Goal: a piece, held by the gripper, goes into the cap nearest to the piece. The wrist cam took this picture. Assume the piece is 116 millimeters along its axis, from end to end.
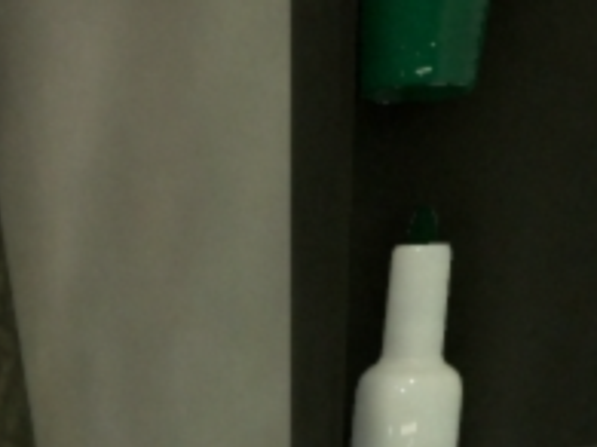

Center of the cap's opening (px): [416, 93]
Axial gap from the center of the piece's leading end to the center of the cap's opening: 13.1 mm
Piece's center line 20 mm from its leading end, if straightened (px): [410, 353]
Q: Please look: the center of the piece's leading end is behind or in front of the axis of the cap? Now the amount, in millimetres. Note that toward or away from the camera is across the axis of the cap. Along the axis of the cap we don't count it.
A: Can't tell exactly from this view: probably between 0.0 mm and 11.0 mm behind. I'd look again from closer, or from another side.
